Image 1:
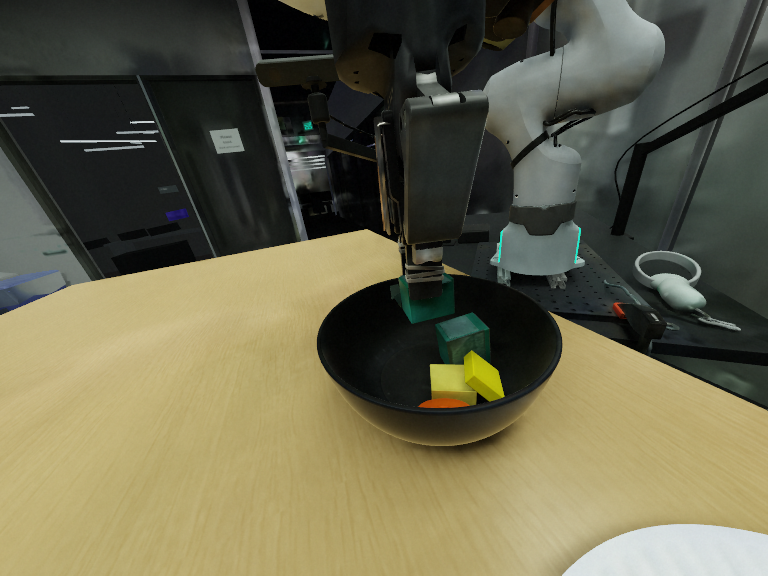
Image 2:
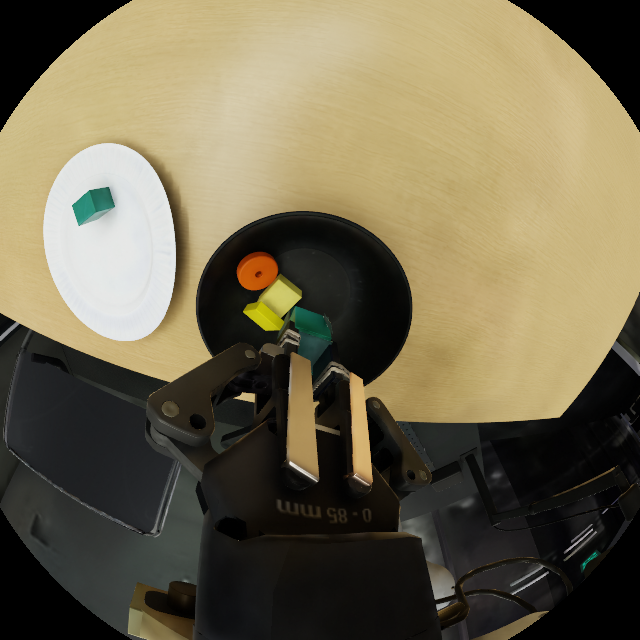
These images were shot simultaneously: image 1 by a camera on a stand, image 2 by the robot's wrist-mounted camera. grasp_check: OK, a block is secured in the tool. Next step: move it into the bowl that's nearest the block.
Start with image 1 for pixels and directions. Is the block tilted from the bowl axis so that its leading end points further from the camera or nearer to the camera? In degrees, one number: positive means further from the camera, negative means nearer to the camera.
-1
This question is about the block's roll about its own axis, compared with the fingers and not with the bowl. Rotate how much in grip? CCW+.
-7°
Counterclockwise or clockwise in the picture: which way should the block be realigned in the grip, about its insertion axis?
clockwise
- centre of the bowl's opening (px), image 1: (427, 314)
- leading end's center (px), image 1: (426, 311)
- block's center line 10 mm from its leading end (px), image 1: (425, 300)
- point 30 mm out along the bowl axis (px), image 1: (425, 279)
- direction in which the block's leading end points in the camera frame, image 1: [0.15, 0.91, 0.38]
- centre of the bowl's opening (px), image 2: (303, 327)
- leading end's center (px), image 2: (303, 329)
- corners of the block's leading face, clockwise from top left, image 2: (295, 304), (329, 316), (310, 351), (279, 341)
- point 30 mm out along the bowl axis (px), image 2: (303, 352)
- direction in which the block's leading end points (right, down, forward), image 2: [-0.08, -0.50, 0.86]
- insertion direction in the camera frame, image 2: [-0.04, -0.51, 0.86]
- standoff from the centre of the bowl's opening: 3 mm
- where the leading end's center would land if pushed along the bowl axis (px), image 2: (303, 327)
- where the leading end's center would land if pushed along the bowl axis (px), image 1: (426, 314)
